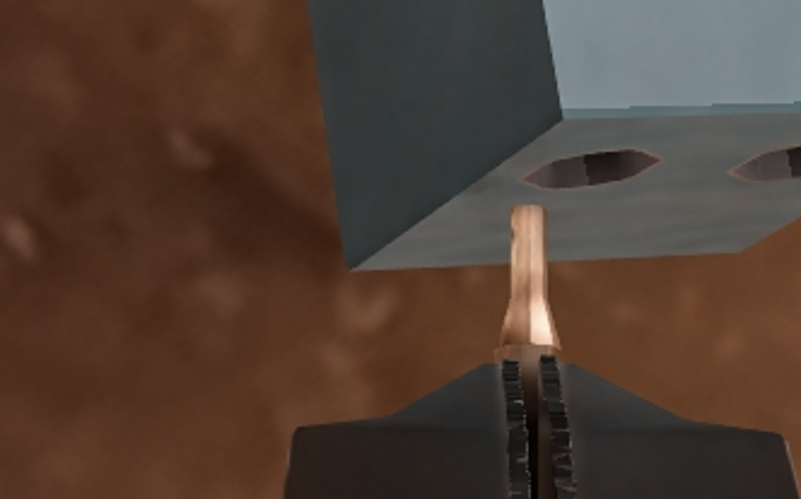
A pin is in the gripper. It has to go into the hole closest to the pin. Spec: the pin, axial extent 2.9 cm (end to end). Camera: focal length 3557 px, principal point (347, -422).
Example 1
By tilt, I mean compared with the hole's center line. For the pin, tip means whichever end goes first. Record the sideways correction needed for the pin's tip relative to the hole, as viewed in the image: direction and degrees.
Left, 9°
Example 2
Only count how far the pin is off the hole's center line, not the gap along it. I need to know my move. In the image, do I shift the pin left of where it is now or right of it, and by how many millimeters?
Right of it, 4.6 mm
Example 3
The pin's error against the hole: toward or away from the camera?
Toward
